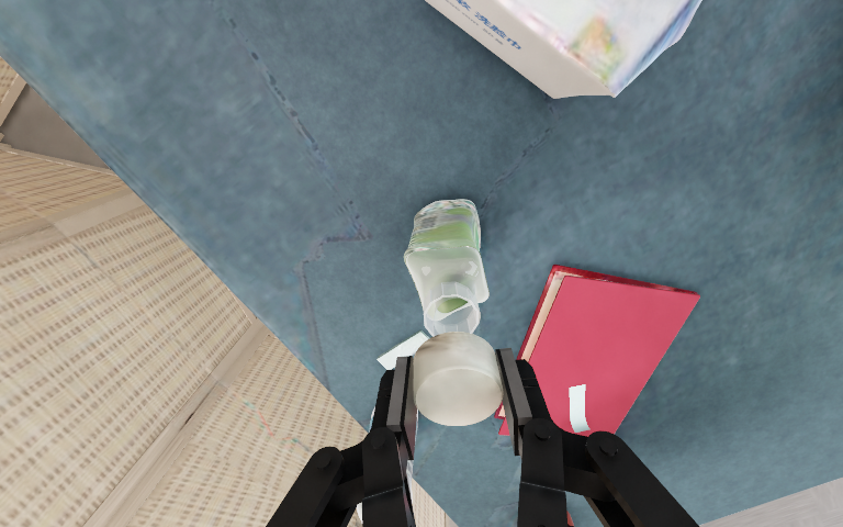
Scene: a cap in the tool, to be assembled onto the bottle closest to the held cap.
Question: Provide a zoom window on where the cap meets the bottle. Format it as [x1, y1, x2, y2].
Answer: [370, 250, 540, 420]
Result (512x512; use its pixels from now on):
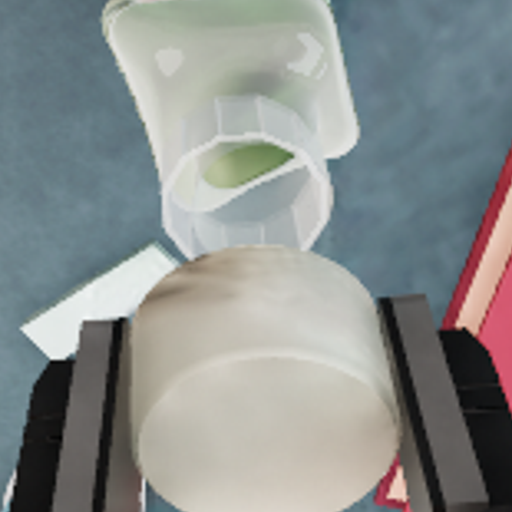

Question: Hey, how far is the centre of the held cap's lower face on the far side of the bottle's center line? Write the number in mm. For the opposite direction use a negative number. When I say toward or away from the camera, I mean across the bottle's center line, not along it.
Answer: -3.6

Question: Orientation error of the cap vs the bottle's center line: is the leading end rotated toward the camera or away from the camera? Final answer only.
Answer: toward

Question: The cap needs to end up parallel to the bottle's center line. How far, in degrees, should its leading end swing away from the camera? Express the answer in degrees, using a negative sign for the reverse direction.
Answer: 7
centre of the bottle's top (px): (245, 205)
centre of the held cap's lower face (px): (254, 339)
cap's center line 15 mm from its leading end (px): (263, 418)
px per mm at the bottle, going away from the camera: 4.4
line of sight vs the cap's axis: 47°
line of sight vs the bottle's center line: 33°
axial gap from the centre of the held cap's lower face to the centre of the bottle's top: 43.1 mm
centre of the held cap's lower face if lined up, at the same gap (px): (262, 356)
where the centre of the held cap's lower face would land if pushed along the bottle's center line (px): (238, 190)
